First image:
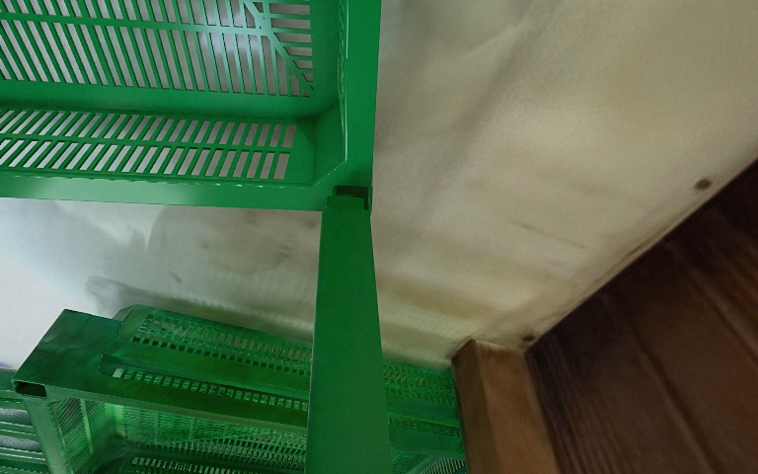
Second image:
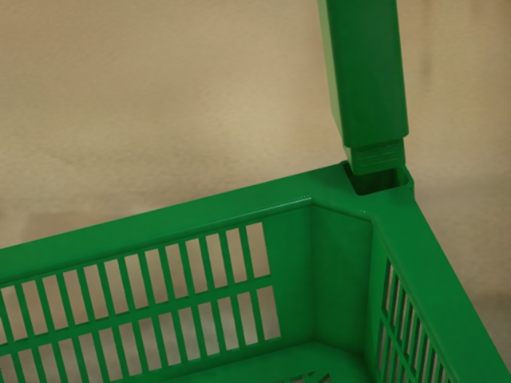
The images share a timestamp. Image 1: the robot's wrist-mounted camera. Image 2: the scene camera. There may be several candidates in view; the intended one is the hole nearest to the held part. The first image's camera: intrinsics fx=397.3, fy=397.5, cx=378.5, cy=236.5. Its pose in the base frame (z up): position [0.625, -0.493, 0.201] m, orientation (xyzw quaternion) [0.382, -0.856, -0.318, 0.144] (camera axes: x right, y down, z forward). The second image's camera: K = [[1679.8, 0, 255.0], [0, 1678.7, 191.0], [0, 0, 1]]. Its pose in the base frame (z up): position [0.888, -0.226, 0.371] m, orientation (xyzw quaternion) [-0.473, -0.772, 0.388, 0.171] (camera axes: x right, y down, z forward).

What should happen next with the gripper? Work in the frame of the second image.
Tilt the held part's rear end 3 degrees nearer to the camera, pivoting on its leading end. Twist it 5 degrees anticlockwise, as seen from its rear end. Shift the held part 3 mm further from the camera. Then guide it straight in.
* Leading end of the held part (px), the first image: (343, 211)
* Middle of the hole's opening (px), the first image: (351, 201)
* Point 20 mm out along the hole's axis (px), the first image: (348, 229)
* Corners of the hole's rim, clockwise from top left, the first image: (333, 185), (369, 186), (368, 215), (333, 214)
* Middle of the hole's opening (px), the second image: (375, 173)
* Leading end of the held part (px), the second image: (374, 156)
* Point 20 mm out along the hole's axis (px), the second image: (371, 119)
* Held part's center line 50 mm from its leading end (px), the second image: (357, 7)
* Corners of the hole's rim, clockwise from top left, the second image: (341, 163), (392, 150), (410, 183), (357, 196)
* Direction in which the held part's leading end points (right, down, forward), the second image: [0.13, 0.80, 0.59]
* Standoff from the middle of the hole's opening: 9 mm
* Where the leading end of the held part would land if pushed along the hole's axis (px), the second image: (376, 179)
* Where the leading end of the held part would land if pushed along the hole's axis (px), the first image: (345, 199)
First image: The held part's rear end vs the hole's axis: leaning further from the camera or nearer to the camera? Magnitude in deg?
Nearer, 1 degree
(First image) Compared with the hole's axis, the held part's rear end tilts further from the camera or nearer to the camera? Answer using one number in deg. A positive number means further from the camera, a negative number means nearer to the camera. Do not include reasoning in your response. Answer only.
-1
